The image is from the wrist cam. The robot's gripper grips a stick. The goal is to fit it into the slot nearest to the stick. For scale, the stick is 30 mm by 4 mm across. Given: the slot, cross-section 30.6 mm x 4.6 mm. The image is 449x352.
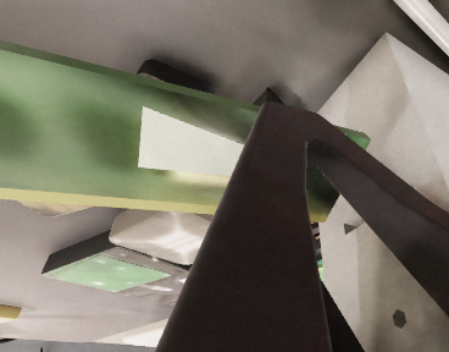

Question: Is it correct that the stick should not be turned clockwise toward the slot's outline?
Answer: No
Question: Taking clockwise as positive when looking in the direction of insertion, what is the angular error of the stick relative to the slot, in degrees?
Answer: -20°
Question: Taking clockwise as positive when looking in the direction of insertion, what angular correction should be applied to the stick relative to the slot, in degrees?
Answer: 20°
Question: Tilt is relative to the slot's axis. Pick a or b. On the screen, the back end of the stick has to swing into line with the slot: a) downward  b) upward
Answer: b
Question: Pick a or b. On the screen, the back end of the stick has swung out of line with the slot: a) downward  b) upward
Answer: a
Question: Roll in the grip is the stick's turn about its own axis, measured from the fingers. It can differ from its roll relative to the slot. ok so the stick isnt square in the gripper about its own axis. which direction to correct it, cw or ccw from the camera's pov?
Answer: cw
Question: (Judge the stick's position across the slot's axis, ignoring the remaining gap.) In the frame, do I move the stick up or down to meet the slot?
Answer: down
